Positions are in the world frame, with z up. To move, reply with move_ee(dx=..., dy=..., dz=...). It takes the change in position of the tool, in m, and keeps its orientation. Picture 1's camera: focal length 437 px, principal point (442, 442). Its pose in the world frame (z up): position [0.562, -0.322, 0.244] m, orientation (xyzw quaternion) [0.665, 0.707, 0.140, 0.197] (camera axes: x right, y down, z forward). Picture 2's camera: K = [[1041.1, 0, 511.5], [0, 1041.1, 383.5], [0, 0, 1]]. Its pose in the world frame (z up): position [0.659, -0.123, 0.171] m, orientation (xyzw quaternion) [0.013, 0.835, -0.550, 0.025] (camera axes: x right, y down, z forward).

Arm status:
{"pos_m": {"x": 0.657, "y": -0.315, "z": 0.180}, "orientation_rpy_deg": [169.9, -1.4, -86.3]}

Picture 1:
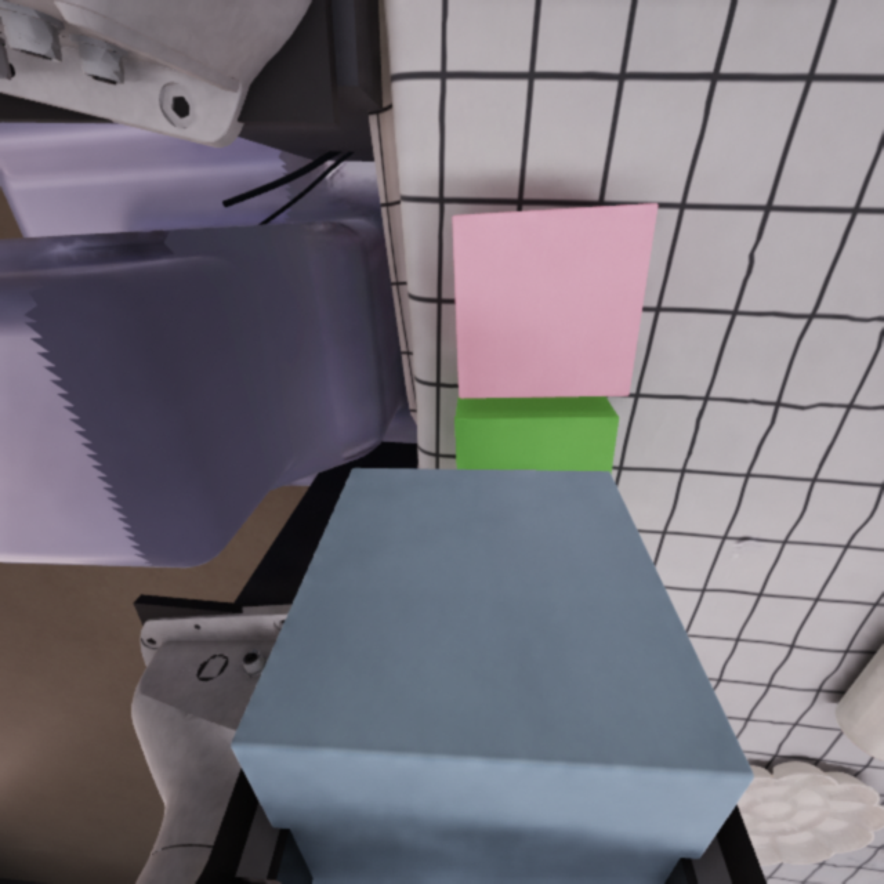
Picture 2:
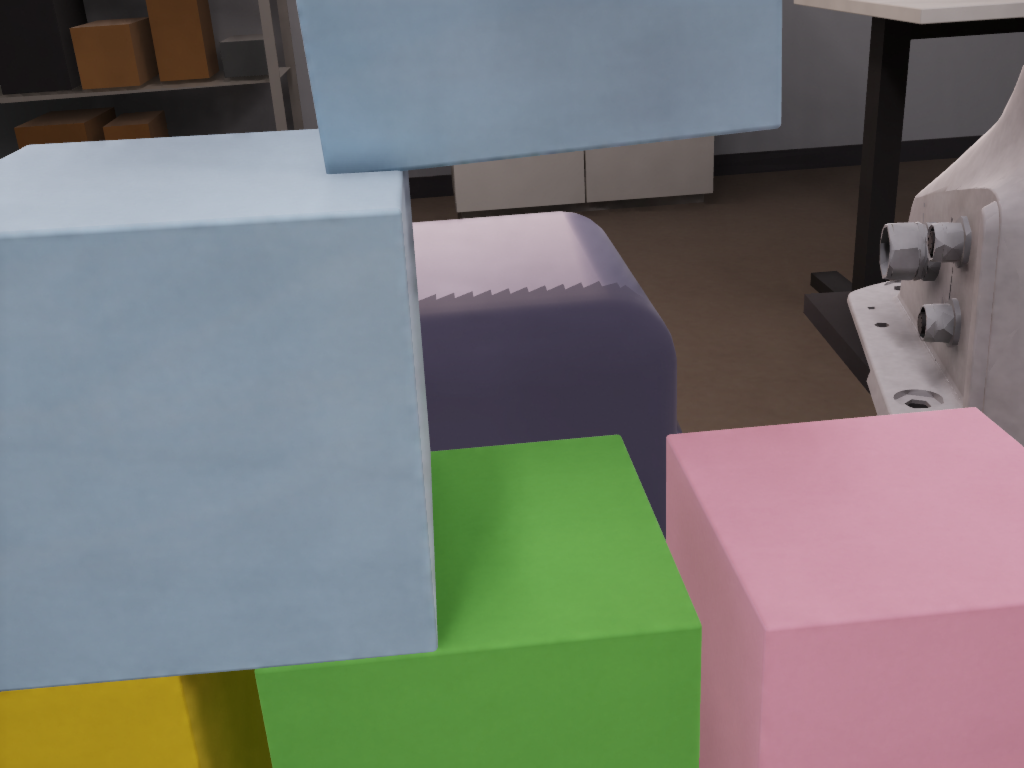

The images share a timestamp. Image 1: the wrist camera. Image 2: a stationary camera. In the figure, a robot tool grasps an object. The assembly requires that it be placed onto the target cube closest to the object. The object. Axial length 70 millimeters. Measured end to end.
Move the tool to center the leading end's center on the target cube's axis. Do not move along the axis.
move_ee(dx=0.002, dy=0.024, dz=0.000)
